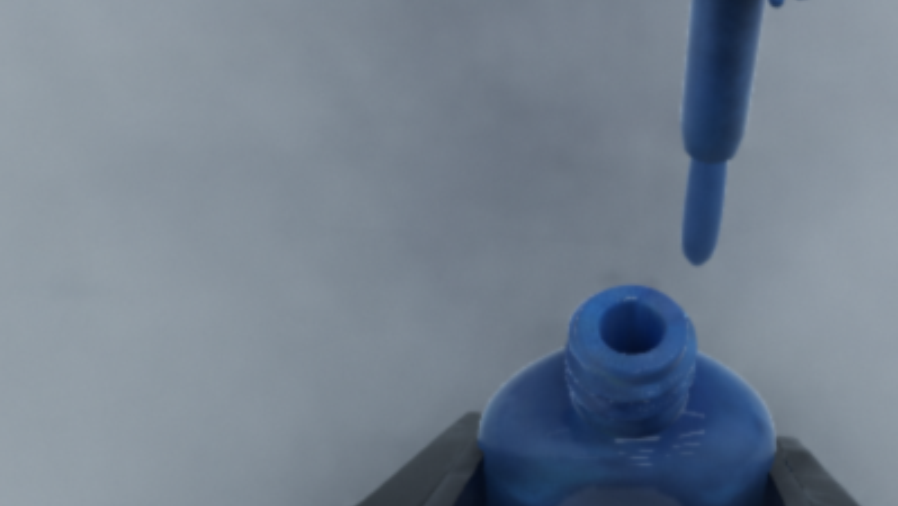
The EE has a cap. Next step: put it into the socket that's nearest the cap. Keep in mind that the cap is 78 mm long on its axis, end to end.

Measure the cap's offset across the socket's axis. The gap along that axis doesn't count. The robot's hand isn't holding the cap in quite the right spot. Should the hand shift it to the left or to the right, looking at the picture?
It should shift it to the left.
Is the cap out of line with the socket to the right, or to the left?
right
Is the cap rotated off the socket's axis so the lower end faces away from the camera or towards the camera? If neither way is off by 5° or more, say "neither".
neither
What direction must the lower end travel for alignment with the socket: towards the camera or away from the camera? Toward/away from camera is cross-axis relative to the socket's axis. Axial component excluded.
away
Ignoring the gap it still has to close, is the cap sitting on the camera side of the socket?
Yes
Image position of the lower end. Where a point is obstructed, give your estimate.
(697, 259)
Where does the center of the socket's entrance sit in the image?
(631, 326)
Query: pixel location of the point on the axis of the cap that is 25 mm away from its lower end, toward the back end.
(726, 17)
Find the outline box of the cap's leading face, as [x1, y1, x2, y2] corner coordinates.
[680, 246, 714, 273]
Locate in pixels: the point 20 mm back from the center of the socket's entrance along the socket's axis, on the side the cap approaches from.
(640, 178)
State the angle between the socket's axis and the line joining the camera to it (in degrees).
37.1°
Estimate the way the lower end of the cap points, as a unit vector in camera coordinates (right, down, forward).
[-0.04, 0.57, 0.82]
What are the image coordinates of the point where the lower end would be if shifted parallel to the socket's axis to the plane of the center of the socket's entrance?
(683, 372)
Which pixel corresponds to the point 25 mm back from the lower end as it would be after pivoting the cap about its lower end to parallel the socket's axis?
(727, 11)
